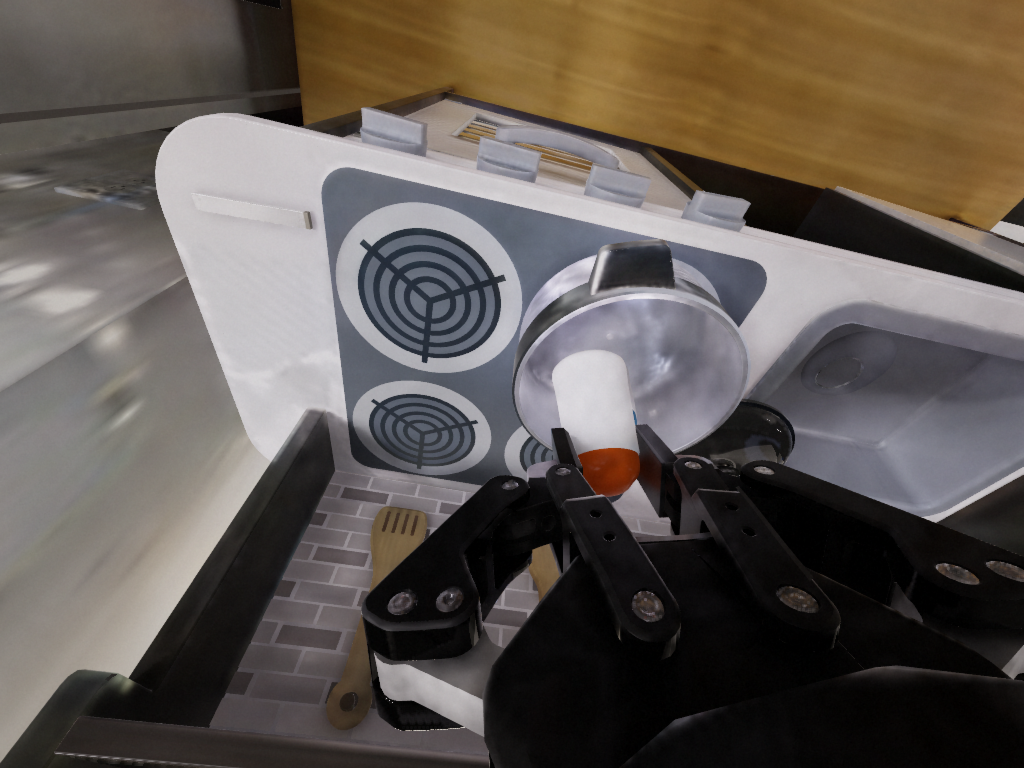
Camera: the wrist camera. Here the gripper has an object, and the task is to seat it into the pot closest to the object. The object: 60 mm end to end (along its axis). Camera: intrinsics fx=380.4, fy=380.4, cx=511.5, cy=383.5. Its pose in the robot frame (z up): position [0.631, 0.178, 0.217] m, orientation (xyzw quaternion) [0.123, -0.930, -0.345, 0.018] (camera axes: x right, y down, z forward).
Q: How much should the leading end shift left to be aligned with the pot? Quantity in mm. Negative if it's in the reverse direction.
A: -15.4

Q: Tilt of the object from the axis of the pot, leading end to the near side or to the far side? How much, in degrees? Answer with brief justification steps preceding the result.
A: Leading end at [587, 367]
50 mm back along its center line: [605, 470]
If it were straight, that would be at [600, 449]
The difference has a component of 27.1 px to the far side
At about 1.62 px/mm, that's 27.1 / 1.62 = 16.7 mm
Its back end leans asin(16.7 / 50) = 20° that way, so its leading end points to the near side
=> near side, 20°

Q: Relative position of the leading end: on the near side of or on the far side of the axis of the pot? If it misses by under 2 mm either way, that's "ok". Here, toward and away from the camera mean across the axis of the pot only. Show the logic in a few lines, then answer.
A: Leading end at [587, 367], pot at [625, 395]
Gap along the axis ≈ 11.1 mm
Pushed straight in, it lands at [585, 354]
Its miss has a component of 48.9 px to the near side
Scale that way ≈ 1.47 px/mm
Offset = 48.9 / 1.47 = 33.3 mm
=> near side

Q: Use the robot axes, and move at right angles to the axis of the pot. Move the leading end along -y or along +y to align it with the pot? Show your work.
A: Move right ≈ 15.4 mm, along [-0.85, -0.53, 0.00]
Move to the far side ≈ 33.3 mm, along [-0.53, 0.85, 0.00]
y: 15.4 × -0.53 + 33.3 × 0.85 = 20.1 mm
=> +y

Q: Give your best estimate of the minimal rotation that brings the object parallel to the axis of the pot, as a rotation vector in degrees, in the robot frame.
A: [17, 10, 0]

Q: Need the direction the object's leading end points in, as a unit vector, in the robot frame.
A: [0.17, -0.29, -0.94]
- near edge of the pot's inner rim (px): [608, 303]
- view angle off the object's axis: 58°
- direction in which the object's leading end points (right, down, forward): [-0.04, -0.86, 0.51]
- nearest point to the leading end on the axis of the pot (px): [629, 410]
